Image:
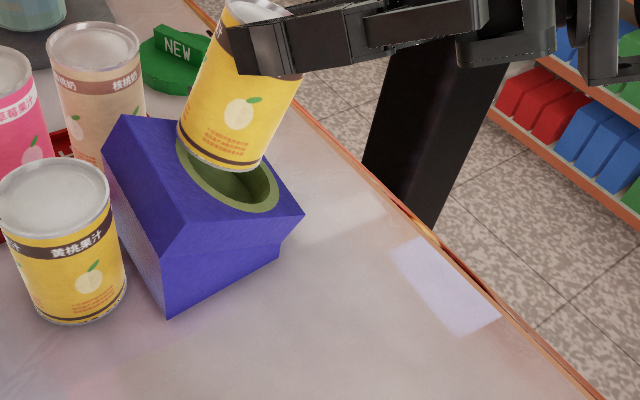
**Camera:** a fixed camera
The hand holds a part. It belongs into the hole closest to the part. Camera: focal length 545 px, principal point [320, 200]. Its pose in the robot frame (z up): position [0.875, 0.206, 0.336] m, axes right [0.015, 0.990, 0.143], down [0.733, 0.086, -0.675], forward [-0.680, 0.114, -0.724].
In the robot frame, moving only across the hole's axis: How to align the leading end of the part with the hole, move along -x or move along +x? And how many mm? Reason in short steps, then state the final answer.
Move right ≈ 15.6 mm, along [0.31, 0.86, -0.41]
Move farther from the camera ≈ -9.5 mm, along [-0.94, 0.20, -0.29]
x: 15.6 × 0.31 + -9.5 × -0.94 = 13.8 mm
Final answer: +x, 13.8 mm
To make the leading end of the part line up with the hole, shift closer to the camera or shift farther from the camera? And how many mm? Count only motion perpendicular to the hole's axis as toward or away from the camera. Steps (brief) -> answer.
Leading end at [219, 142], hole at [230, 167]
Gap along the axis ≈ 5.9 mm
Pushed straight in, it lands at [215, 148]
Its miss has a component of 7.0 px farther from the camera
Scale that way ≈ 0.74 px/mm
Offset = 7.0 / 0.74 = 9.5 mm
Final answer: Closer, 9.5 mm
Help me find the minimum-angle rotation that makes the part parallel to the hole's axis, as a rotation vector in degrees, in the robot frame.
[-9, -1, -1]
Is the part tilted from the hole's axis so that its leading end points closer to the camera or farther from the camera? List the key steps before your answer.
Leading end at [219, 142]
50 mm back along its center line: [247, 81]
If it were straight, that would be at [259, 87]
The difference has a component of 1.5 px closer to the camera
At about 0.6 px/mm, that's 1.5 / 0.6 = 2.5 mm
Its tail end leans asin(2.5 / 50) = 3° that way, so its leading end points farther from the camera
Final answer: Farther
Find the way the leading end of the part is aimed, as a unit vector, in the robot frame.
[0.17, -0.33, -0.93]
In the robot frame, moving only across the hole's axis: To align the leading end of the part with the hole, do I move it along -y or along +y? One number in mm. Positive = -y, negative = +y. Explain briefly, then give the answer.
Move right ≈ 15.6 mm, along [0.31, 0.86, -0.41]
Move farther from the camera ≈ -9.5 mm, along [-0.94, 0.20, -0.29]
y: 15.6 × 0.86 + -9.5 × 0.2 = 11.5 mm
Final answer: -11.5
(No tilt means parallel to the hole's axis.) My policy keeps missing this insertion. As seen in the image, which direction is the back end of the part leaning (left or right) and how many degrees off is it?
Left, 9 degrees
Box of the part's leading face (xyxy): [175, 115, 260, 172]
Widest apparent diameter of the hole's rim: 97 px
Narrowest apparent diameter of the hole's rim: 49 px
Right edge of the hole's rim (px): [268, 195]
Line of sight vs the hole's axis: 59 degrees
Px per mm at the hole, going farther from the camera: 0.8
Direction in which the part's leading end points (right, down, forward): [-0.45, 0.72, 0.52]
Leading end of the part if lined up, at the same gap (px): [234, 161]
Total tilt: 9 degrees
